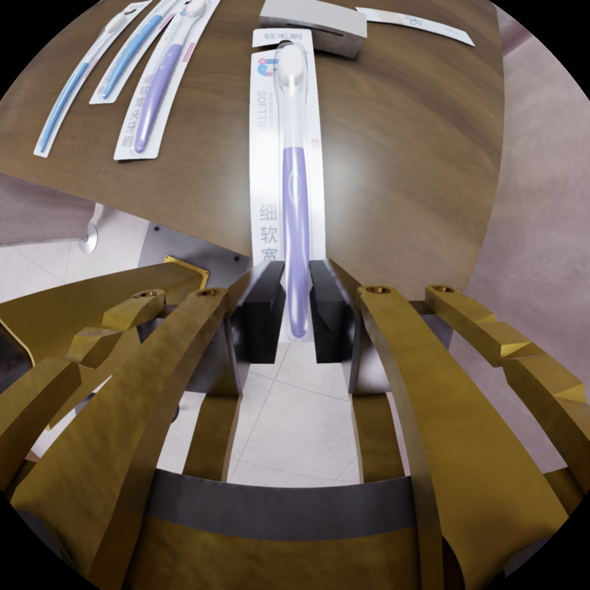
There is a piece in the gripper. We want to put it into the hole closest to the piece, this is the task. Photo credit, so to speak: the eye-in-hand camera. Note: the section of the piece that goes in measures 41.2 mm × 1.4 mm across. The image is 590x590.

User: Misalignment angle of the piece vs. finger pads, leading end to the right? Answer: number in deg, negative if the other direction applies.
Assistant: -1

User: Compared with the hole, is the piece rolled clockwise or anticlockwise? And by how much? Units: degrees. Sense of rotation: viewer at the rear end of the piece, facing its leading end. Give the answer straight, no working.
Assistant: 4 degrees anticlockwise

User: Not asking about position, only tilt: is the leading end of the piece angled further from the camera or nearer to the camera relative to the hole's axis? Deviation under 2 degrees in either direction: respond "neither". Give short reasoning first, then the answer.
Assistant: If it were straight, the piece would be seen about 40° from end-on
It's seen about 40° from end-on
Its rear end leans 40 - 40 = 0°
Final answer: neither

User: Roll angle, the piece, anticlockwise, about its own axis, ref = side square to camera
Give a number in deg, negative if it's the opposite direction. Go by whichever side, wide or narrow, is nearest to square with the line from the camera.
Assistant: -3

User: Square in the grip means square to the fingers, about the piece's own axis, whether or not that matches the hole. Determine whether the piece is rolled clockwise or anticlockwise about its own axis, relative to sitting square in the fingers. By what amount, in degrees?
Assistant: 6 degrees clockwise

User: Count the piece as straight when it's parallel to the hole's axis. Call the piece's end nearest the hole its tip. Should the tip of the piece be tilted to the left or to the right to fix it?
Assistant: The tip should be tilted to the right.

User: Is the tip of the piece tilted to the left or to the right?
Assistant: The tip is tilted to the left.
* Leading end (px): (282, 28)
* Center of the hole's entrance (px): (315, 29)
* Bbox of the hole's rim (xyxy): [286, 23, 343, 36]
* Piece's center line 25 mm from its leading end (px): (282, 48)
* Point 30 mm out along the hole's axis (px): (311, 52)
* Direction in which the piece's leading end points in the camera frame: [-0.04, -0.97, -0.23]
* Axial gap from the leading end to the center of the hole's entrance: 3.7 mm
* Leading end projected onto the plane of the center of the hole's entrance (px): (283, 25)
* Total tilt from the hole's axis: 9 degrees
